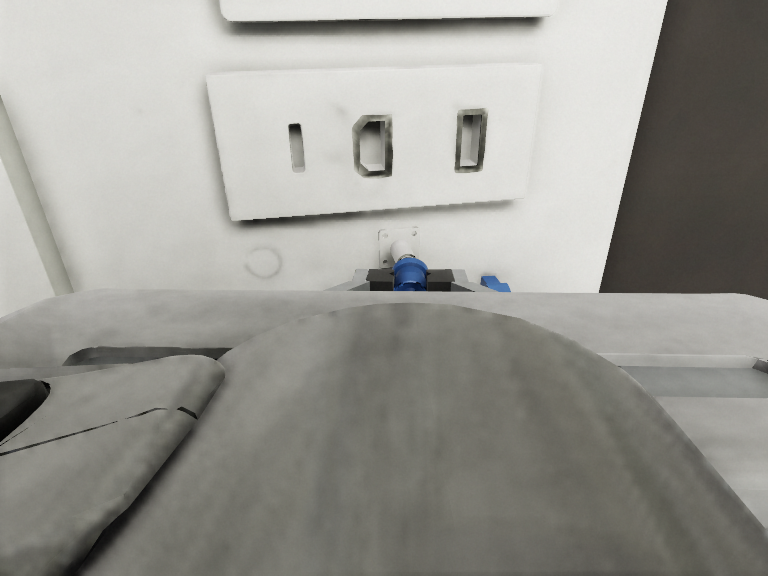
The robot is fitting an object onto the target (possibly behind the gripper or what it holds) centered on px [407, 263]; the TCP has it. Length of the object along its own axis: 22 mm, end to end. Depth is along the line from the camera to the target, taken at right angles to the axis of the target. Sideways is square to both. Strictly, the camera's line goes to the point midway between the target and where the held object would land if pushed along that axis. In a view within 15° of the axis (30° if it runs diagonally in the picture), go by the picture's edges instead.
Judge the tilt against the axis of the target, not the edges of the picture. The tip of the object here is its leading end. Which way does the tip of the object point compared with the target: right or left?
Right
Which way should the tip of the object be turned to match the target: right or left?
Left
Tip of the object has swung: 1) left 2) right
2
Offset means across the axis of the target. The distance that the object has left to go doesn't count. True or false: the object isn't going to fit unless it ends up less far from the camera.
True
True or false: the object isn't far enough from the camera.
False
